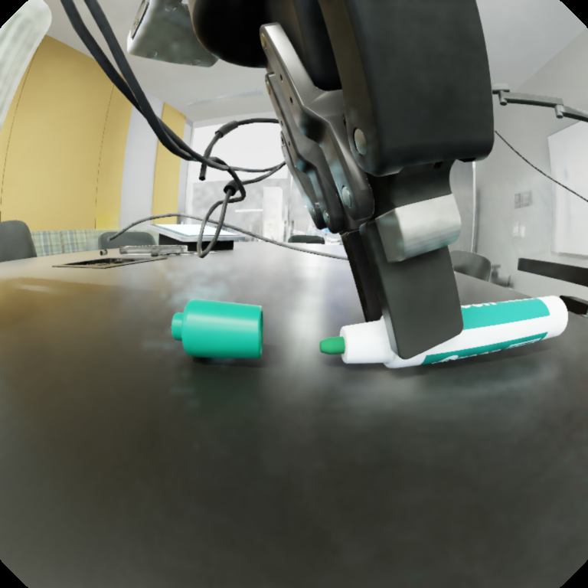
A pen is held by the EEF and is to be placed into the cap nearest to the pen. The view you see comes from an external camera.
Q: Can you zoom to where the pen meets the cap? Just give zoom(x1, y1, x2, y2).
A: zoom(220, 210, 430, 420)
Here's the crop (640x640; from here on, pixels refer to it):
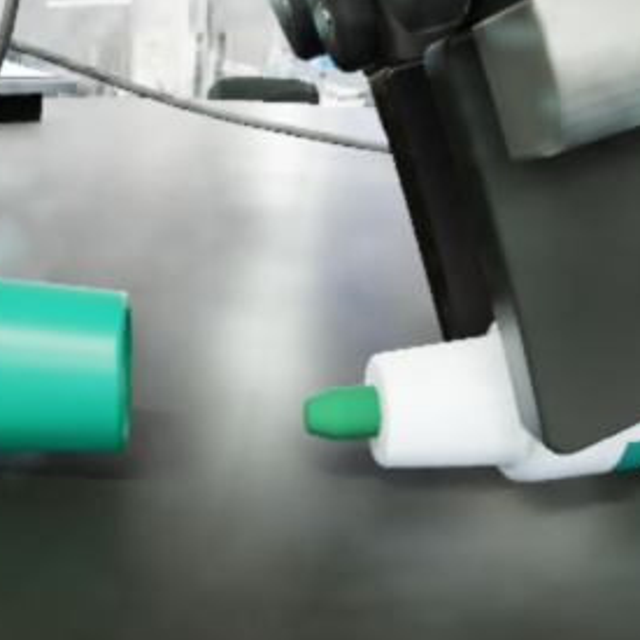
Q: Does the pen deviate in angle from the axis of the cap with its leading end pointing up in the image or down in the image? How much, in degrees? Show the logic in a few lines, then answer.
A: Leading end at (304, 416)
10 mm back along its center line: (404, 408)
If it were straight, that would be at (404, 416)
The difference has a component of 8.2 px up in the image
At about 10.14 px/mm, that's 8.2 / 10.14 = 0.8 mm
Its rear end leans asin(0.8 / 10) = 5° that way, so its leading end points down in the image
Final answer: 5° down
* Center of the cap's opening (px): (126, 372)
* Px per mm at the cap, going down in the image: 10.1
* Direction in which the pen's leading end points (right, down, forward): [-1.00, 0.05, -0.05]
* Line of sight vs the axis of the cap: 86°
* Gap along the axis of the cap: 17.4 mm
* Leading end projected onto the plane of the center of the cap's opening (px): (123, 411)
